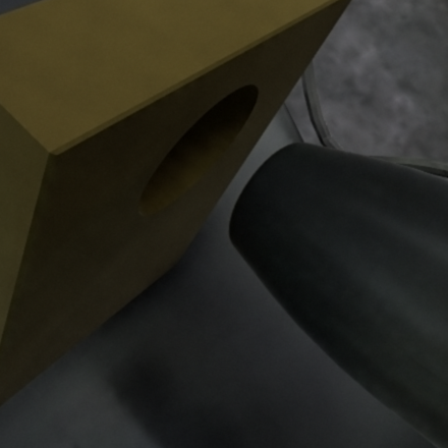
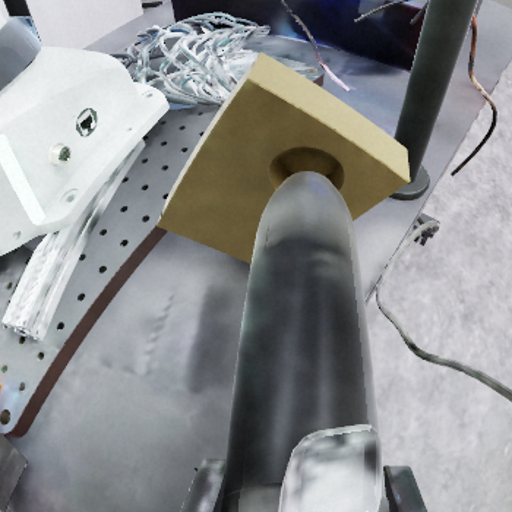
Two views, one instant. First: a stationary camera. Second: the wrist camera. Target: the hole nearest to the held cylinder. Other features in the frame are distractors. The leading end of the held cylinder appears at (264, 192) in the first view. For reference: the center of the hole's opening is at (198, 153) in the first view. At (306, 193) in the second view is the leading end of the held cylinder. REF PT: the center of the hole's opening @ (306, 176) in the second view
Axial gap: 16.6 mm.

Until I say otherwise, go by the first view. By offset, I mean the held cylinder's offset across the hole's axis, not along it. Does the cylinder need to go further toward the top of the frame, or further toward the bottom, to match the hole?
Further toward the bottom
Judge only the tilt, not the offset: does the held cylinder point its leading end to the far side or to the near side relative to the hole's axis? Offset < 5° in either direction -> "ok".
far side
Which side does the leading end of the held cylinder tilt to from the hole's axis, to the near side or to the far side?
far side
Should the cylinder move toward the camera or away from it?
away
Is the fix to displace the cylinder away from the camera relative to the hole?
Yes
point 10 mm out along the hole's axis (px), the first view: (233, 183)
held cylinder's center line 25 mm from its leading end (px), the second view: (306, 223)
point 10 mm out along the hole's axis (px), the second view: (304, 189)
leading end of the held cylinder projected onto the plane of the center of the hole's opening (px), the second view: (310, 170)
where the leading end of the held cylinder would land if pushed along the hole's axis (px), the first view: (204, 141)
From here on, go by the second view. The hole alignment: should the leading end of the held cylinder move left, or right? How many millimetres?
1.5 mm left
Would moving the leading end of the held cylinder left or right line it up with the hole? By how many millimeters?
1.5 mm left
